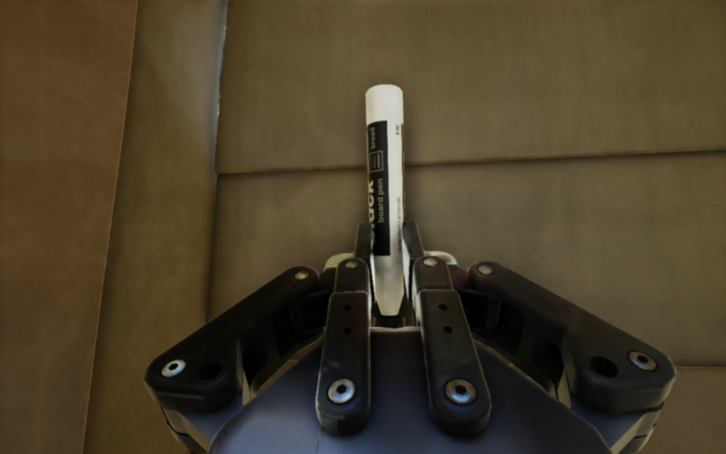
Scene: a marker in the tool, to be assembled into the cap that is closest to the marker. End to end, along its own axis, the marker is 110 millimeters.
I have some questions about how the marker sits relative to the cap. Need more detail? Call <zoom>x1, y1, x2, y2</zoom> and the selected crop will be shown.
<zoom>320, 210, 460, 350</zoom>
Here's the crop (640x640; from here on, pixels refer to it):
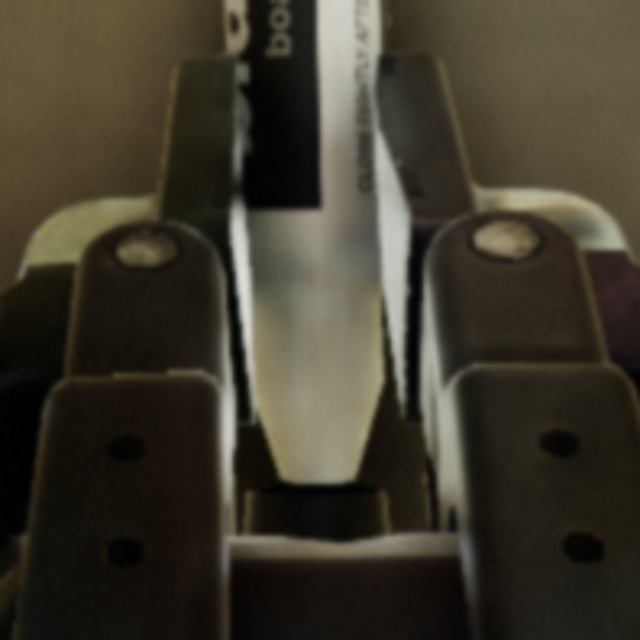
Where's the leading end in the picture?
x=317, y=476
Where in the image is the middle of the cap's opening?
x=315, y=492
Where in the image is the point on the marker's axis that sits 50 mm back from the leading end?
x=306, y=6
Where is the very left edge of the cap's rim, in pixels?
x=248, y=492
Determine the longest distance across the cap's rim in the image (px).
132 px
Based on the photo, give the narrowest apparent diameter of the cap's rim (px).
12 px
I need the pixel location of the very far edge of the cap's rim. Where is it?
x=315, y=487
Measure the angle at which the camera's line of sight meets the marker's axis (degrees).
78°
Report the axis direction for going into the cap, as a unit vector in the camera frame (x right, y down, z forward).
[0.01, 0.98, -0.18]
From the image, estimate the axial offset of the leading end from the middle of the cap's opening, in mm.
1.9 mm
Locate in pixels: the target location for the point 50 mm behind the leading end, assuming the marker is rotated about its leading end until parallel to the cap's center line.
x=309, y=16
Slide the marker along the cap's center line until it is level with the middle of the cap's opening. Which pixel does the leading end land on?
x=318, y=494
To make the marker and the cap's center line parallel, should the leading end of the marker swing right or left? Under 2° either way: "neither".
neither
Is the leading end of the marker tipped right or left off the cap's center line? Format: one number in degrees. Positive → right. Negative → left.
0
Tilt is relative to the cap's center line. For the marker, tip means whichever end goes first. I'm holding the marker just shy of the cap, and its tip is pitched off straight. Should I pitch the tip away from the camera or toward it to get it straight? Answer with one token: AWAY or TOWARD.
TOWARD
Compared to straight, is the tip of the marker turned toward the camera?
No
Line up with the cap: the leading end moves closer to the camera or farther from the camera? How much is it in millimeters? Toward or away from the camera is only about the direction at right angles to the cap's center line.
Unclear from this view: somewhere between 6.0 mm closer and 12.0 mm farther. I'd look again from closer, or from another side.
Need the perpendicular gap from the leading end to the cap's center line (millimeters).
2.5 mm
